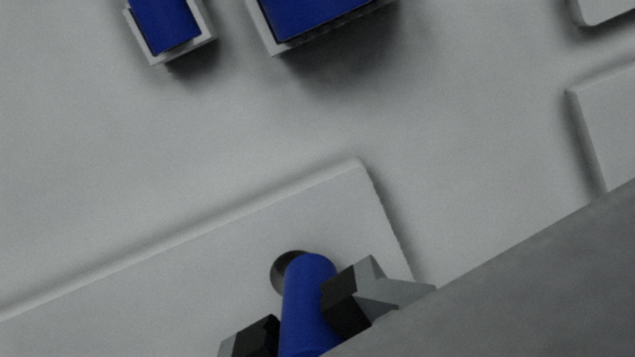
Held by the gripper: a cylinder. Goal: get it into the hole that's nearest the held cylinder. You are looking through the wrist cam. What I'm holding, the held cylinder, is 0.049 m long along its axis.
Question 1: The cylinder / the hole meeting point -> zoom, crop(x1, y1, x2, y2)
crop(210, 167, 400, 357)
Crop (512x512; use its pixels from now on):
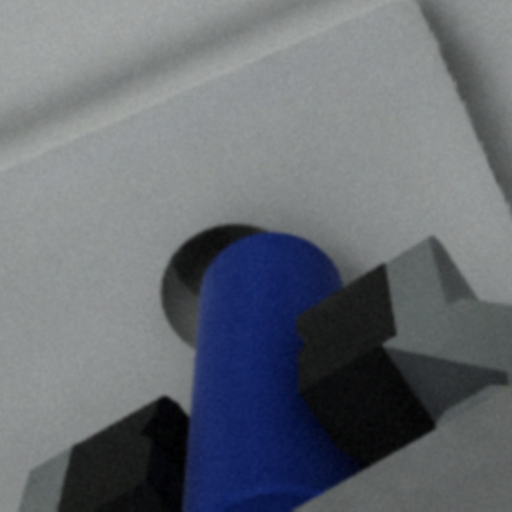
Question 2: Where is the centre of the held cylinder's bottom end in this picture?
[272, 297]
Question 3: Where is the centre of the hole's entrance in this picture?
[236, 294]
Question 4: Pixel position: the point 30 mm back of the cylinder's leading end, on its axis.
[275, 445]
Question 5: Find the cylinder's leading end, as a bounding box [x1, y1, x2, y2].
[199, 230, 344, 362]
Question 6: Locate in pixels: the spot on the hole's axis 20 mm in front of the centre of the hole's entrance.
[232, 380]
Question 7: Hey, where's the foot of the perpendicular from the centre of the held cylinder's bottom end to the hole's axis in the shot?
[234, 319]
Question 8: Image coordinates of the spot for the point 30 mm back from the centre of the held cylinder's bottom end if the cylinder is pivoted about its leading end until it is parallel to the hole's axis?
[273, 443]
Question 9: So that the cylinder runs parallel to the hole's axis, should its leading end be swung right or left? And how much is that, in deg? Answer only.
right, 0.4°
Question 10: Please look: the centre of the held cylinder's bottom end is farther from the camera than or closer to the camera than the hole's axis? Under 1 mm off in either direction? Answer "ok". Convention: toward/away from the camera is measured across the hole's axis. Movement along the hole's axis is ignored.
closer
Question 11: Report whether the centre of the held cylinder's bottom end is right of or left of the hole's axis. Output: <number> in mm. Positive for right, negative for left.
4.0
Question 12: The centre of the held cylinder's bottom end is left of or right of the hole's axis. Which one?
right
